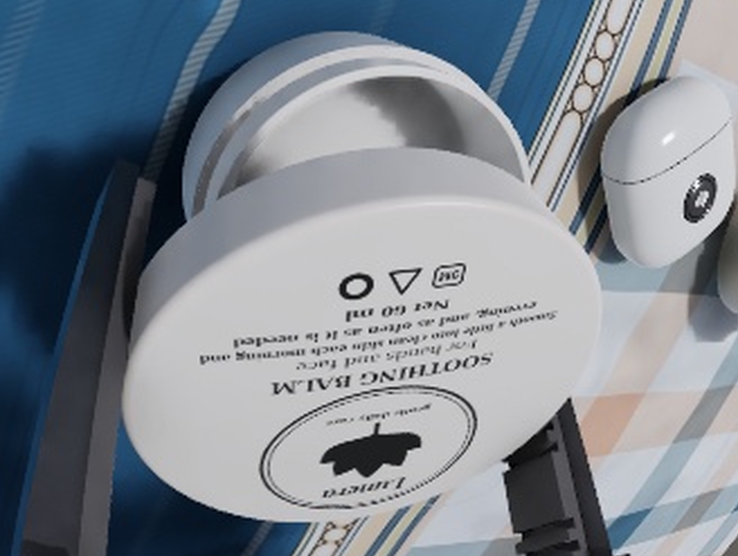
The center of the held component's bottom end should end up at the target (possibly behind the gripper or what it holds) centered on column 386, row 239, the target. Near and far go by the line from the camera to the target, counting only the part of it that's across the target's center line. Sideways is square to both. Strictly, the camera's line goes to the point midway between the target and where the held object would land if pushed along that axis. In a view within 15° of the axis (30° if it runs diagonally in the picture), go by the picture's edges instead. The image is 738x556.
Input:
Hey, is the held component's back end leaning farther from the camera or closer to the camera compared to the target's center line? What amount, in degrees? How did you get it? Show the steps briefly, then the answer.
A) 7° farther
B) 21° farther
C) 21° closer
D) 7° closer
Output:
Leading end at (359, 346)
10 mm back along its center line: (377, 395)
If it were straight, that would be at (383, 385)
The difference has a component of 5.9 px farther from the camera
At about 5.03 px/mm, that's 5.9 / 5.03 = 1.2 mm
Its back end leans asin(1.2 / 10) = 7° that way, so its leading end points closer to the camera
=> A
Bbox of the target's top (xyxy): [209, 67, 532, 380]
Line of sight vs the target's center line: 34°
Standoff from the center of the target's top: 22.1 mm
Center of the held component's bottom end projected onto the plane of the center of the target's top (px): (317, 278)
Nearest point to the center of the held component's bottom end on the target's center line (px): (440, 298)
